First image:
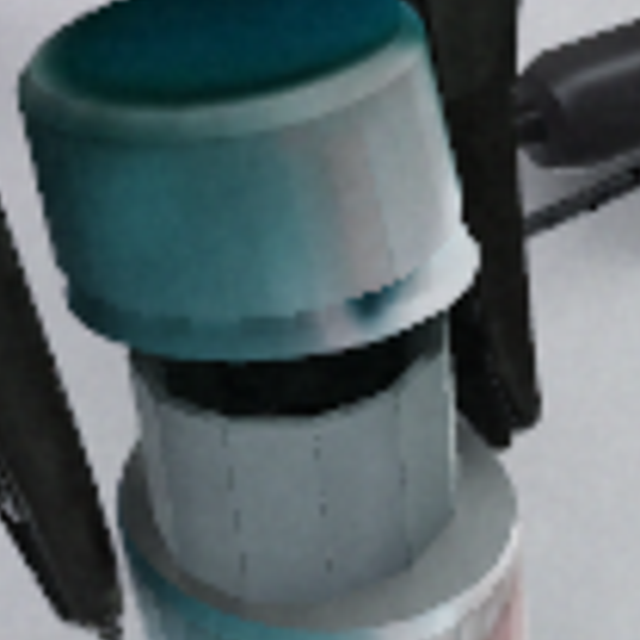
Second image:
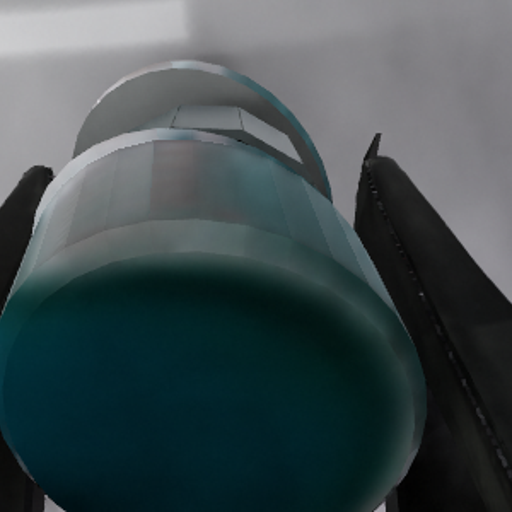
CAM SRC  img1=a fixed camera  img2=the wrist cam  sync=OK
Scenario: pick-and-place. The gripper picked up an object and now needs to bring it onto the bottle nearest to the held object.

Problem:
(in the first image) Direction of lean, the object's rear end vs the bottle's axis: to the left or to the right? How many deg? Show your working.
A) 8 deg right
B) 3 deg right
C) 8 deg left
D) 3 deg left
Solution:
Leading end at (267, 264)
20 mm back along its center line: (235, 67)
If it were straight, that would be at (246, 79)
The difference has a component of 9.5 px to the left
At about 10.85 px/mm, that's 9.5 / 10.85 = 0.9 mm
Its rear end leans asin(0.9 / 20) = 3° that way, so its leading end points to the right
Answer: D
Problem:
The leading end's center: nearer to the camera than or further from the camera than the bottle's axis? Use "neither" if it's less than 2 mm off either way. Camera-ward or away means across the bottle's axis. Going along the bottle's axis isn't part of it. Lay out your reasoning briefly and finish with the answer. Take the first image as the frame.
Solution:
The first image: leading end at (267, 264), bottle at (288, 325)
The second image: leading end at (198, 303), bottle at (203, 253)
Let g be the gap along the axis, d the offset away from the first image's camera, and s the offset to the right in the first image
s ≈ -1.3 mm
In the first image it looks 6.0 mm out along the axis: 0.81 g + 0.58 d = 6.0
In the second image it looks 5.8 mm out along the axis: 0.33 g + 0.9 d - 0.28 s = 5.8
Solving: g = 4.2 mm, d = 4.5 mm
Answer: further
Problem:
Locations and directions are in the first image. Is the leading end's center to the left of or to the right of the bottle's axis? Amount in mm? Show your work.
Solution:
Leading end at (267, 264), bottle at (288, 325)
Gap along the axis ≈ 4.2 mm
Pushed straight on, it lands at (272, 300)
Its miss has a component of 13.4 px to the left
Scale that way ≈ 10.34 px/mm
Offset = 13.4 / 10.34 = 1.3 mm
Answer: left, 1.3 mm
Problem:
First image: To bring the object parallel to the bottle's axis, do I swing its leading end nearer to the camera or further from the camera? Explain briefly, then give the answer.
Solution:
Leading end at (267, 264)
20 mm back along its center line: (235, 67)
If it were straight, that would be at (246, 79)
The difference has a component of 15.7 px further from the camera
At about 4.9 px/mm, that's 15.7 / 4.9 = 3.2 mm
Its rear end leans asin(3.2 / 20) = 9° that way, so its leading end points nearer to the camera
Answer: further
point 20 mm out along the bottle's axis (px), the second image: (198, 324)
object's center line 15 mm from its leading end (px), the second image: (192, 385)
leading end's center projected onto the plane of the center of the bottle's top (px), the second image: (199, 290)
